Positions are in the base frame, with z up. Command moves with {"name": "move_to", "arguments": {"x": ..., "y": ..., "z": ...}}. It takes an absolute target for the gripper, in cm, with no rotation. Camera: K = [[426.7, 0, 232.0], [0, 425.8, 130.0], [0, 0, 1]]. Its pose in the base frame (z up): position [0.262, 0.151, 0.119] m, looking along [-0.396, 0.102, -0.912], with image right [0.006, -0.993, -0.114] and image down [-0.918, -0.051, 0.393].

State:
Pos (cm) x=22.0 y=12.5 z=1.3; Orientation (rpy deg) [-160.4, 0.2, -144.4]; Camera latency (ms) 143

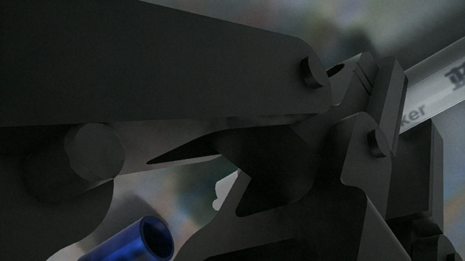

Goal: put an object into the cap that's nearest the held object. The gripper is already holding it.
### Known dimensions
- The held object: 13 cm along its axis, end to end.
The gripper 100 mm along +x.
{"name": "move_to", "arguments": {"x": 32.0, "y": 12.5, "z": 1.3}}

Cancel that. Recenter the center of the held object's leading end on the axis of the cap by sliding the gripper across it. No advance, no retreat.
{"name": "move_to", "arguments": {"x": 22.1, "y": 12.5, "z": 1.3}}
